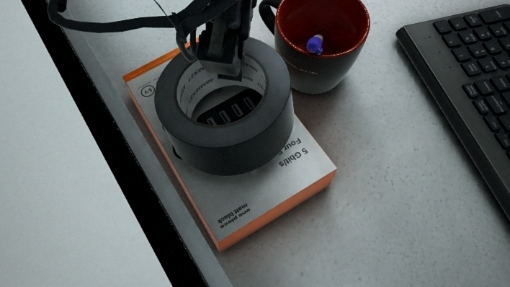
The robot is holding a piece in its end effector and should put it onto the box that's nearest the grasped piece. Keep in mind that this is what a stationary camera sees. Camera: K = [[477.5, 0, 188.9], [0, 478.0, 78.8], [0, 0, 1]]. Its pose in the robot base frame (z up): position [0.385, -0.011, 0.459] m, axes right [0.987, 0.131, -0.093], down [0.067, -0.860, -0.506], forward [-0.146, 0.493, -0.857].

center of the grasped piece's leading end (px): (230, 118)
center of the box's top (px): (221, 118)
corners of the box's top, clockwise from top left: (121, 76), (224, 22), (338, 168), (217, 242)
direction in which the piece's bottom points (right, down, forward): [0.23, 0.60, 0.77]
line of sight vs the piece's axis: 34 deg
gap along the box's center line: 14.7 mm
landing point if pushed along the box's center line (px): (230, 125)
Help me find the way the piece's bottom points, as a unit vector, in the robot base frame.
[0.16, -0.11, -0.98]
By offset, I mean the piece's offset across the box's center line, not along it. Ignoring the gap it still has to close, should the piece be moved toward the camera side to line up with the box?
No
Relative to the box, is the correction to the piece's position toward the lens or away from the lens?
Away from the lens
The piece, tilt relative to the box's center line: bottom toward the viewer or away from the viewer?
toward
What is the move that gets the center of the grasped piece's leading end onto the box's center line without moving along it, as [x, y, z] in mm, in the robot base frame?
[-9.0, 5.9, 0.0]
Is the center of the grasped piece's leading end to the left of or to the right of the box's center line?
right
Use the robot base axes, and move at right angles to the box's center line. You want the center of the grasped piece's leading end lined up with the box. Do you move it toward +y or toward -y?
+y
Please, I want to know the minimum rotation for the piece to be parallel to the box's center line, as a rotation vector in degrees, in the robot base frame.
[6, 9, 0]
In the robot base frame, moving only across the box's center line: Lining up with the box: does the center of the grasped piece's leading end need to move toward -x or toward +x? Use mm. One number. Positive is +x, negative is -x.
-9.0
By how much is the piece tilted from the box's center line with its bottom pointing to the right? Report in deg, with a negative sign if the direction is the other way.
8
